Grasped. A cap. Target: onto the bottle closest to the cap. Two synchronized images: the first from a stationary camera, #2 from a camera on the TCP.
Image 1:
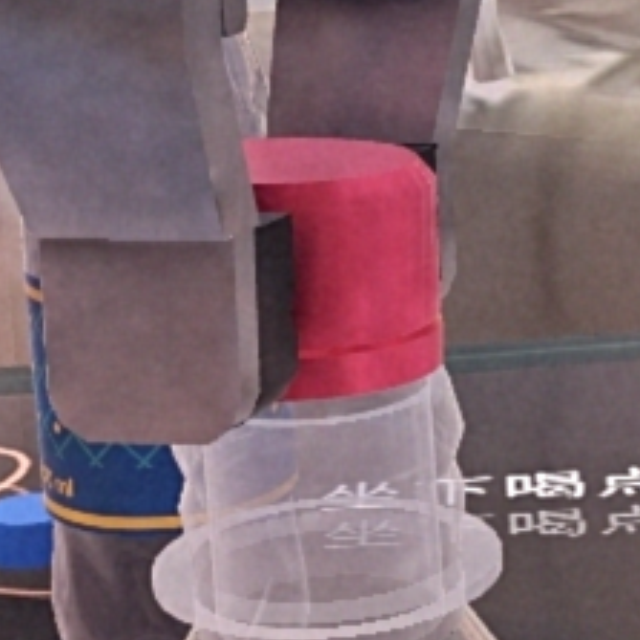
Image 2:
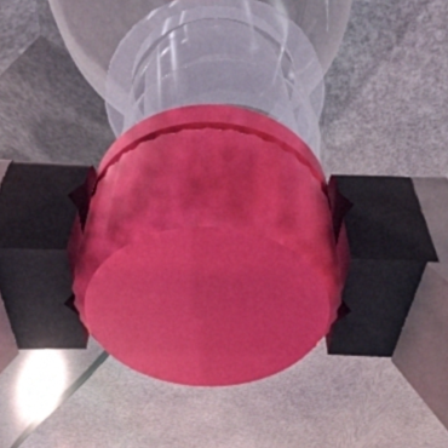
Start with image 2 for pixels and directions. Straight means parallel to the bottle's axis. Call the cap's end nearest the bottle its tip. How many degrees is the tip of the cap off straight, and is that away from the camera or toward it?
2°, away from the camera
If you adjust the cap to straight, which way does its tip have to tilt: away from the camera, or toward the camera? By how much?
Toward the camera, 2 degrees
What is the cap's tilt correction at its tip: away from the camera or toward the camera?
The tip needs 2° toward the camera.
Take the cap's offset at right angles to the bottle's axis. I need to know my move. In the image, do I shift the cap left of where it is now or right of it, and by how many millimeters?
Right of it, 2.0 mm
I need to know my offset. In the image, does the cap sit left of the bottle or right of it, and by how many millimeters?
Left of it, 2.0 mm
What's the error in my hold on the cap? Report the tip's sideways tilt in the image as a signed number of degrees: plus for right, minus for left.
4°
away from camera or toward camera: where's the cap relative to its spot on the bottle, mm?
away from camera, 3.9 mm
